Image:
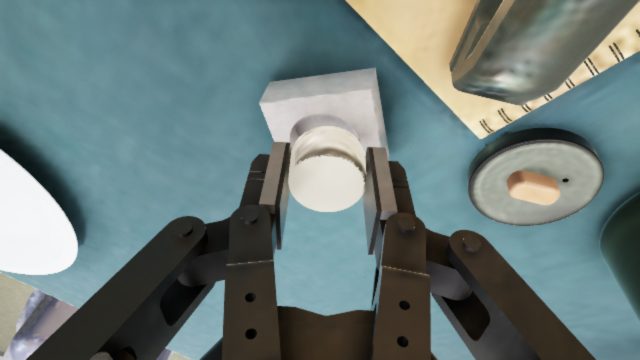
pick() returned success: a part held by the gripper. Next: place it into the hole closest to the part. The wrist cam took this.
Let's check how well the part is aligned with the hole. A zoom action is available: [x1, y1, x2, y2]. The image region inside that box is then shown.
[220, 20, 420, 220]
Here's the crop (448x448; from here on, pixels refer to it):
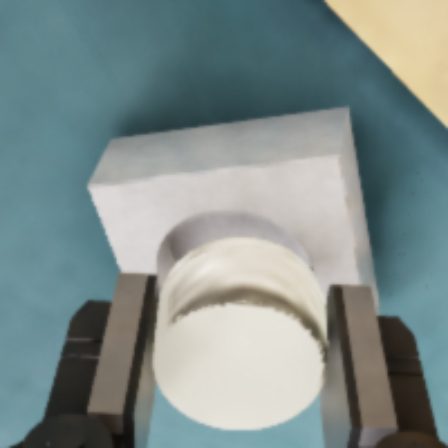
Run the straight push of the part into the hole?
Not yet. Tilt the part's tail end 8.0° left and 5.4° farther from the camera, pivoting on its leading end. Shift the part 2.7 mm left and 8.7 mm farther from the camera. Then push it straight in.
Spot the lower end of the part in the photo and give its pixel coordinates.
(241, 304)
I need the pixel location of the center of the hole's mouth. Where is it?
(234, 277)
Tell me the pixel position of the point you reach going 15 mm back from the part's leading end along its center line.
(240, 356)
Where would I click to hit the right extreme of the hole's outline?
(311, 297)
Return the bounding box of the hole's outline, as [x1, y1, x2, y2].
[156, 210, 314, 336]
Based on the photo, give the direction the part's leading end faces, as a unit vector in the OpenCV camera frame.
[0.02, -0.65, 0.76]
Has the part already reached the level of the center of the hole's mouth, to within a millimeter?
No
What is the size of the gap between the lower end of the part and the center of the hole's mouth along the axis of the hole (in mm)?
17.5 mm
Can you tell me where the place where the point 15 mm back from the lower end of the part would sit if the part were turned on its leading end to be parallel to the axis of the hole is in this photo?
(227, 359)
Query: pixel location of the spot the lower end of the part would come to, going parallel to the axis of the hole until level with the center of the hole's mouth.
(255, 248)
